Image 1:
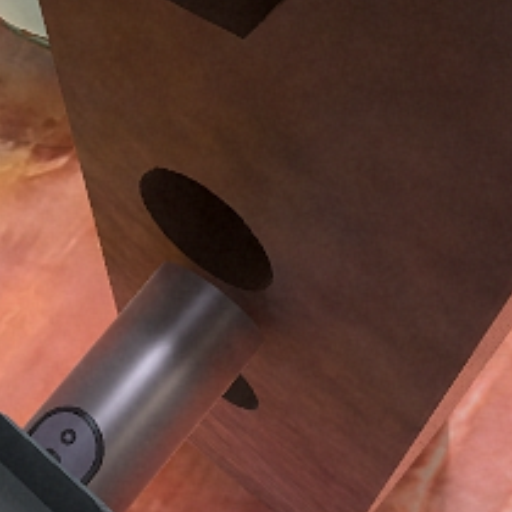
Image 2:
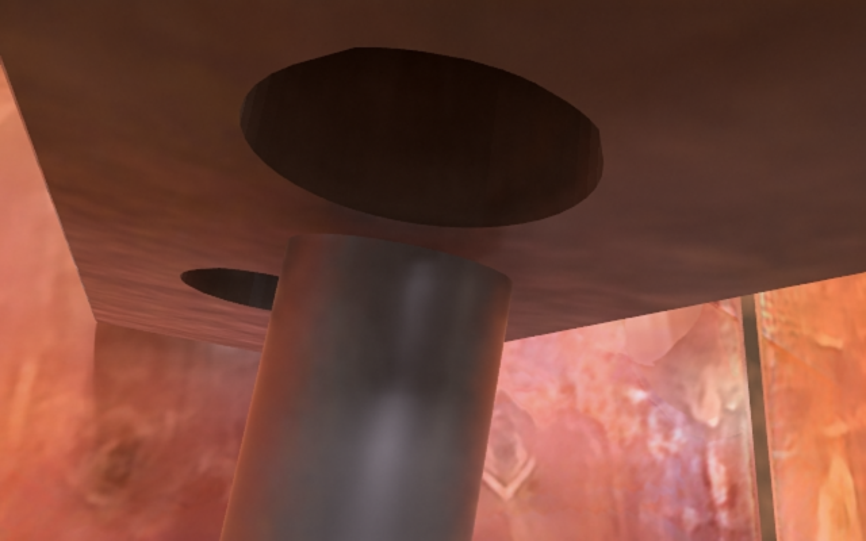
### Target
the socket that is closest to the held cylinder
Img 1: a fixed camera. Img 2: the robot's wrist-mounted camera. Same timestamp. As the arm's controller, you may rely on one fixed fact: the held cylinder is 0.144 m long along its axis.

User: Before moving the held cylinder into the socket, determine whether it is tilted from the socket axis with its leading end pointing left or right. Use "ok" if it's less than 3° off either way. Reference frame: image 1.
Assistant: ok

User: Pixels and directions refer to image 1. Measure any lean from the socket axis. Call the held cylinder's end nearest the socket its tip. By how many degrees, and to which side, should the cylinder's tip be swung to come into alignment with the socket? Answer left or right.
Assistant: 2 degrees, right

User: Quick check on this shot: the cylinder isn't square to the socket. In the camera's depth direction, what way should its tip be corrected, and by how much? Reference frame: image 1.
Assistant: Away from the camera, 6°

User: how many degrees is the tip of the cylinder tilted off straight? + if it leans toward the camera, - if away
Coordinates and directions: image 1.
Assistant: +6°

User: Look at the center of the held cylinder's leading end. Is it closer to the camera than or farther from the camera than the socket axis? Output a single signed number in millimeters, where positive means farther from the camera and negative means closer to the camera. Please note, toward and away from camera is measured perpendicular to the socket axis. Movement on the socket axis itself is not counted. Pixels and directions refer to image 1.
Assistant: 12.5

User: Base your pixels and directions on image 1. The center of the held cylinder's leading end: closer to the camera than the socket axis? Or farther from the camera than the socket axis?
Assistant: farther

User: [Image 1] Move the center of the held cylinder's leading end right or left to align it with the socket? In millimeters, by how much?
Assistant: left, 9.5 mm

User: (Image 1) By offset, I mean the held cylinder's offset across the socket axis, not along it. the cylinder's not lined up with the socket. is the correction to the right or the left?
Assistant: to the left

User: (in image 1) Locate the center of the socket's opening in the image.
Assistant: x=203, y=231

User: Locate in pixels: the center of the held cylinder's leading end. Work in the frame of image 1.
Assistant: x=212, y=303

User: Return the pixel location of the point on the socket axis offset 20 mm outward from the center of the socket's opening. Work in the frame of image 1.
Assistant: x=123, y=316

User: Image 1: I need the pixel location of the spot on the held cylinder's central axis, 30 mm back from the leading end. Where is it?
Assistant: x=103, y=433

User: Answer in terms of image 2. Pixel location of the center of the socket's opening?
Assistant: x=421, y=161

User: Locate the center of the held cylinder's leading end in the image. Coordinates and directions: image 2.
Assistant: x=400, y=266

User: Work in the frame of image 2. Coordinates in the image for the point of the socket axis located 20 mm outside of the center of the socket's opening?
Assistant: x=382, y=422

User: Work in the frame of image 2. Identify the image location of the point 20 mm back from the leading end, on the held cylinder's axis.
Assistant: x=361, y=471

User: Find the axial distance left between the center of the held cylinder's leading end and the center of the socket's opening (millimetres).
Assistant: 4.1 mm

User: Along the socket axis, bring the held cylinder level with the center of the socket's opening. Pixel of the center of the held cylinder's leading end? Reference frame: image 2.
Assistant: x=406, y=227

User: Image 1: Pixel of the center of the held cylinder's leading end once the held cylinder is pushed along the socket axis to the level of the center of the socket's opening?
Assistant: x=226, y=287

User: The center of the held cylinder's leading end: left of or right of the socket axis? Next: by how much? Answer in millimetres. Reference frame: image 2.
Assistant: left, 0.5 mm

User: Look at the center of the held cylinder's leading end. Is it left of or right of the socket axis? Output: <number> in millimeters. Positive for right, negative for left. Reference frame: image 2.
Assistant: -0.5
